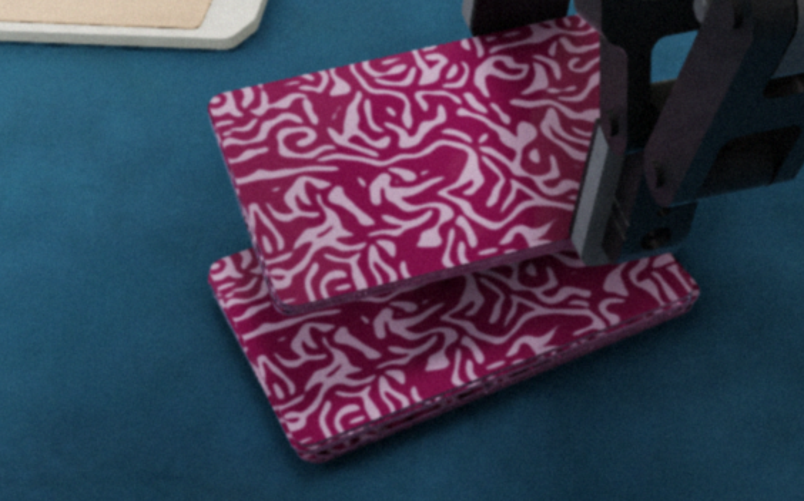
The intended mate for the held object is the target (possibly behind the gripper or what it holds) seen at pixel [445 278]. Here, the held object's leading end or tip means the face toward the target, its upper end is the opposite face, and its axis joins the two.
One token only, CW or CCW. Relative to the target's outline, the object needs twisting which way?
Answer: CCW

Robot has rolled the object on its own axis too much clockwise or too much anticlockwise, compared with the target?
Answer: clockwise

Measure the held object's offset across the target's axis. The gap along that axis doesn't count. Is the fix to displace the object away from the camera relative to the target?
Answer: No

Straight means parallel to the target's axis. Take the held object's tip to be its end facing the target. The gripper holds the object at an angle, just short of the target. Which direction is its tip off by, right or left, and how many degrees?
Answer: Left, 7 degrees

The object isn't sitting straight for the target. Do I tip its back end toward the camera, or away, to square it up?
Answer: Away

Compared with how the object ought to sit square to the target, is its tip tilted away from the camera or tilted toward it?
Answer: Away from the camera

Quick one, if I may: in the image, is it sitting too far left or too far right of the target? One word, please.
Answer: right
